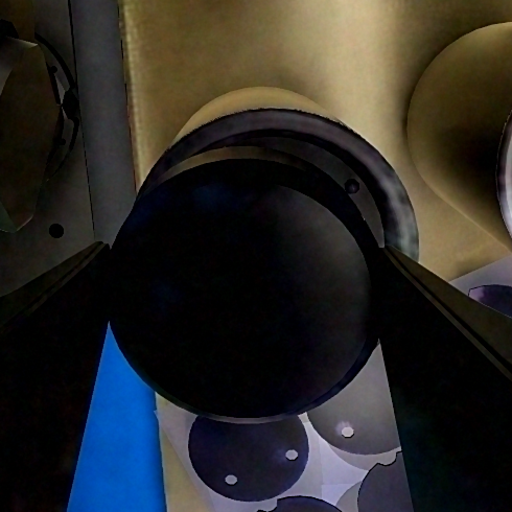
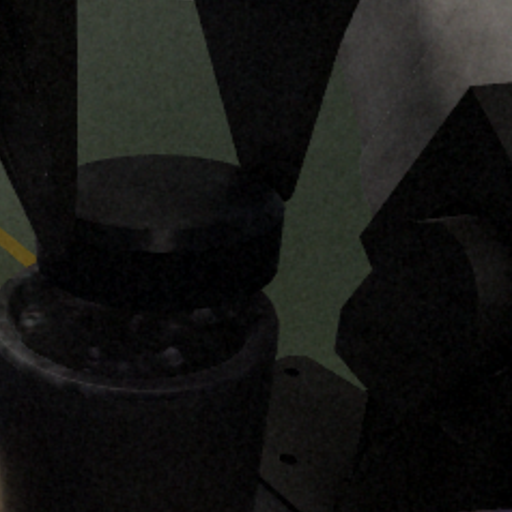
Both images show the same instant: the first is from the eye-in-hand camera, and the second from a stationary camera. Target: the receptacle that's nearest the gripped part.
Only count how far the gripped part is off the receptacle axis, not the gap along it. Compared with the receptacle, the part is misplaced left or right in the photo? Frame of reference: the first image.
Left
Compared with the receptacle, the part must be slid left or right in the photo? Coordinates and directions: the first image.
Right
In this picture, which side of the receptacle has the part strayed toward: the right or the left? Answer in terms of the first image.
It has strayed toward the left.
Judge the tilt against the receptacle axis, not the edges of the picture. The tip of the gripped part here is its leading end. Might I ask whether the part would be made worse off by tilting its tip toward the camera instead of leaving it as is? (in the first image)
Yes
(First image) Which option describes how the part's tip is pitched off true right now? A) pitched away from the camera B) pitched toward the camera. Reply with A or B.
B
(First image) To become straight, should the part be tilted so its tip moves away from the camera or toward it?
It should be tilted so its tip moves away from the camera.
